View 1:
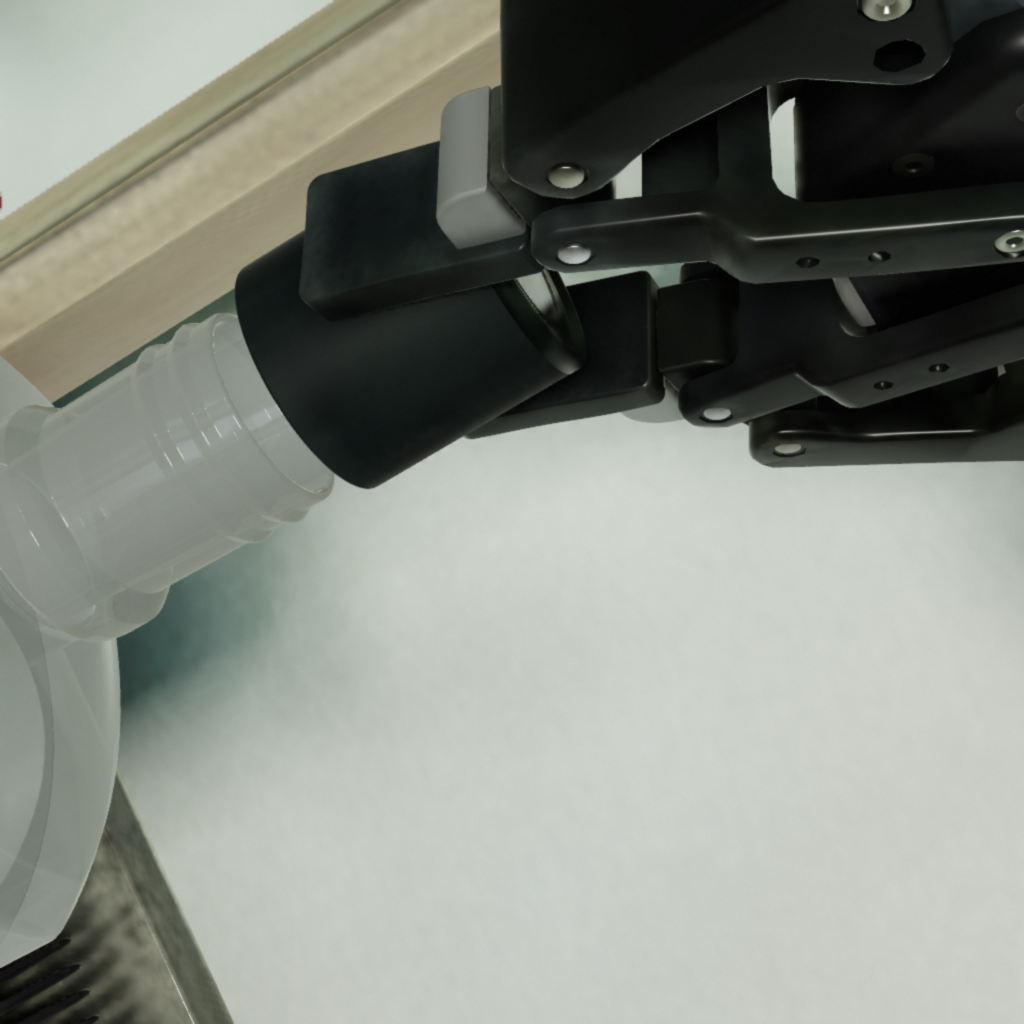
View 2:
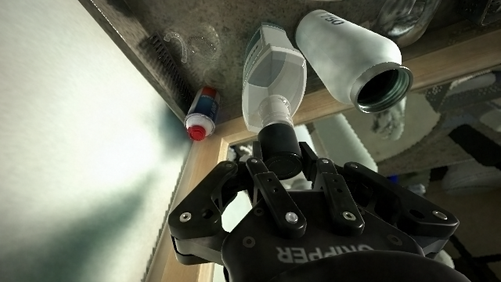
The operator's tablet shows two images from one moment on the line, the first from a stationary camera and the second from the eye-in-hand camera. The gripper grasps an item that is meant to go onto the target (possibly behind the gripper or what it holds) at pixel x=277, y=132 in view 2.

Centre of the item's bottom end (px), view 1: (310, 378)
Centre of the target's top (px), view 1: (275, 404)
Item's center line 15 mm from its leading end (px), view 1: (387, 333)
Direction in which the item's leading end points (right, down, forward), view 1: [-0.85, 0.46, 0.26]
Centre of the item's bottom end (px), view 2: (276, 137)
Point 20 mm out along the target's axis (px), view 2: (280, 145)
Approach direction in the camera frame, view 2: [-0.01, -0.70, 0.71]
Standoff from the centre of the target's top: 6.3 mm
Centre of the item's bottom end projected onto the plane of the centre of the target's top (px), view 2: (275, 134)
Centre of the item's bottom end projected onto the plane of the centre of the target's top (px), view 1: (278, 397)

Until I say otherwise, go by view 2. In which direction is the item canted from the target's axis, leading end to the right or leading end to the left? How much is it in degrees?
0 deg

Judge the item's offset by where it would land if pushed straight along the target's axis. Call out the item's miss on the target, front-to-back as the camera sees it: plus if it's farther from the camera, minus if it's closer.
+2.0 mm

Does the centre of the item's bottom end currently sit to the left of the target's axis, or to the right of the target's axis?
Left

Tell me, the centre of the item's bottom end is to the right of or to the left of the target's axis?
Left

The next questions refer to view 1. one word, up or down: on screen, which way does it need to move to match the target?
down

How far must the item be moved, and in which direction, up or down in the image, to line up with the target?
0.7 mm down

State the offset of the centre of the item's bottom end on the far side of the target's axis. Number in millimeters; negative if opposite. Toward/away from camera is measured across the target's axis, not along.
3.5

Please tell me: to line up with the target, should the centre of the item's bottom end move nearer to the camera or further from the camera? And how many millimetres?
Nearer, 3.5 mm
